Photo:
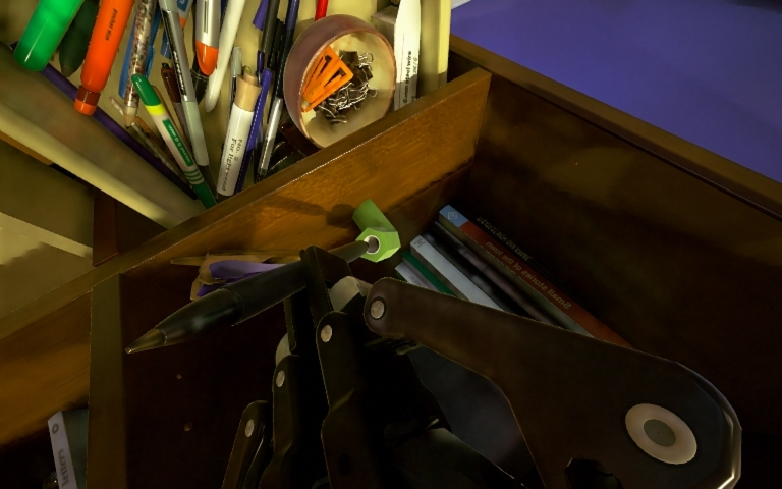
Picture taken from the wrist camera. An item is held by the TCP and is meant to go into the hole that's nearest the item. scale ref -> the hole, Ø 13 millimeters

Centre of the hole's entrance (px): x=371, y=244
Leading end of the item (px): x=365, y=245
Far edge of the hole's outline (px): x=363, y=246
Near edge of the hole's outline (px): x=379, y=243
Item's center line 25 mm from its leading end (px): x=353, y=250
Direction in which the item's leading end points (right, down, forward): [0.21, -0.13, 0.97]
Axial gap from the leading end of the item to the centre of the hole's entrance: 8.0 mm
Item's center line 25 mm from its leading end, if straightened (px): x=350, y=248
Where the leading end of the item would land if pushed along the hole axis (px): x=369, y=244

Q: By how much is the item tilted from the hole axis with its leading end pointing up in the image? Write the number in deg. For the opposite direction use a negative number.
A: 5

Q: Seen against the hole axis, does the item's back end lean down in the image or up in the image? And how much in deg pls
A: 5° down

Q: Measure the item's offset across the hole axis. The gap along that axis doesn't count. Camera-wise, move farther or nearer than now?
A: Nearer

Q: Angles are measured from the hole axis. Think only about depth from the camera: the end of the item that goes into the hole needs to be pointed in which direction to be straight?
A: Toward the camera
